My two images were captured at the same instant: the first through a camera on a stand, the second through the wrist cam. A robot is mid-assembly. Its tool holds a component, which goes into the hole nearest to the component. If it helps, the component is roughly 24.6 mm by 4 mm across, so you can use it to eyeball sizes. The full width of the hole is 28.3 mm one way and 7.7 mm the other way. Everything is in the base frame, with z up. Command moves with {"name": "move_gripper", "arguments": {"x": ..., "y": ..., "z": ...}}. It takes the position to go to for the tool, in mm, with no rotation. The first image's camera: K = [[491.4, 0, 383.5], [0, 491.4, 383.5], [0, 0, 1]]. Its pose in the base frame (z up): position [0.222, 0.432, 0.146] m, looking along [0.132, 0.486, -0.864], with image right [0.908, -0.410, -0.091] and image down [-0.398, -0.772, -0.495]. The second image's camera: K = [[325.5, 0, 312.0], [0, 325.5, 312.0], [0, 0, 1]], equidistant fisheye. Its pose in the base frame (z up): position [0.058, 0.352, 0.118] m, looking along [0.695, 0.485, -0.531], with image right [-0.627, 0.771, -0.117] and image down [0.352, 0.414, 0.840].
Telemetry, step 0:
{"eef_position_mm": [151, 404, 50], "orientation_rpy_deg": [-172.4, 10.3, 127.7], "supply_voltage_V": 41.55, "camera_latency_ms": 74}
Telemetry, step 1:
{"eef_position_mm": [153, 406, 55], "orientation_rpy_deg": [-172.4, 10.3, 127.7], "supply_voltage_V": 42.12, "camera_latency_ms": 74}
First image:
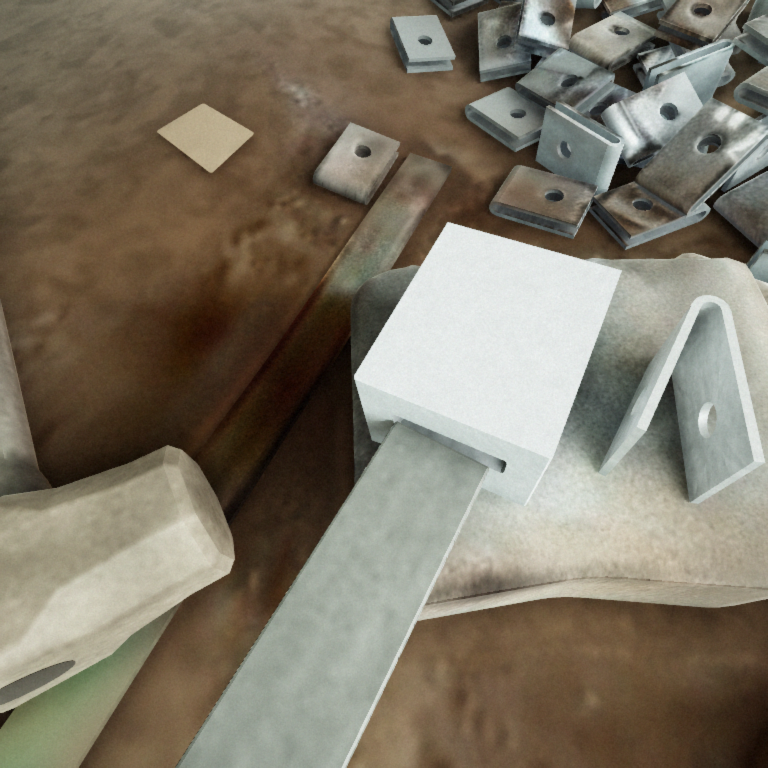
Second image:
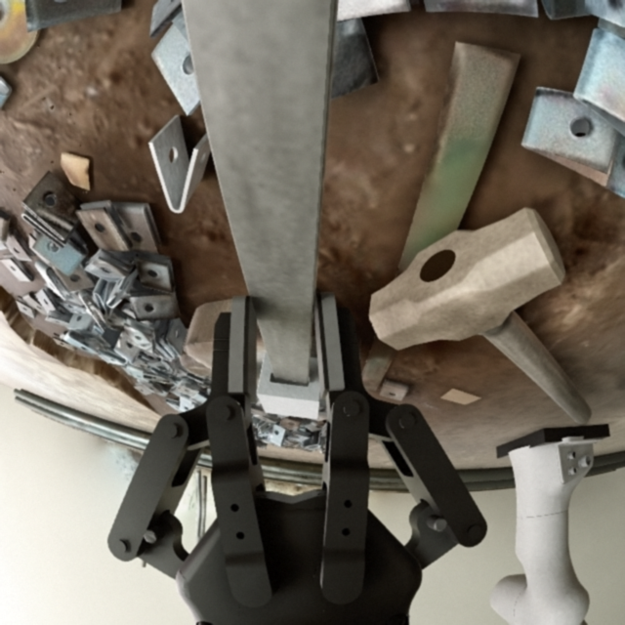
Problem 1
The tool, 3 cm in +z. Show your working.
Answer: Now at [153, 406, 55]
Move by [0, 0, 30]
x: 153 + 0 = 153
y: 406 + 0 = 406
z: 55 + 30 = 85
=> {"name": "move_gripper", "arguments": {"x": 153, "y": 406, "z": 85}}

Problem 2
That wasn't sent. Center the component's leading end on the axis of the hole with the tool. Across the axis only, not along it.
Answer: {"name": "move_gripper", "arguments": {"x": 154, "y": 405, "z": 56}}
